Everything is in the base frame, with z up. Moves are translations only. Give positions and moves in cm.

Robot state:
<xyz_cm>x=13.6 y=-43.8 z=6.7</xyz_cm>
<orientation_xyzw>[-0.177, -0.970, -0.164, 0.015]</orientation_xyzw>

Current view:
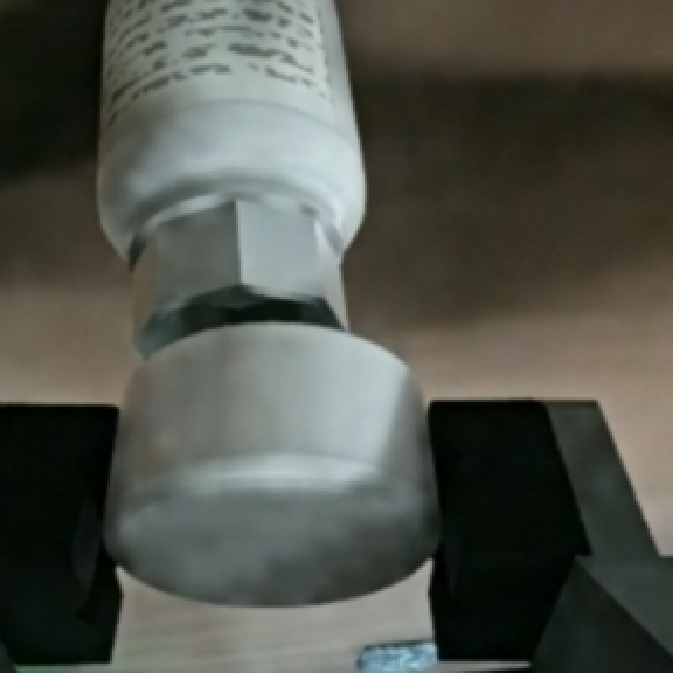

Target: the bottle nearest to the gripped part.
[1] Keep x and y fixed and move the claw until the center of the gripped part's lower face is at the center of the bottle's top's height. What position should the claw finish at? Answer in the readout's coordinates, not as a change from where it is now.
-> x=13.6 y=-43.8 z=5.5
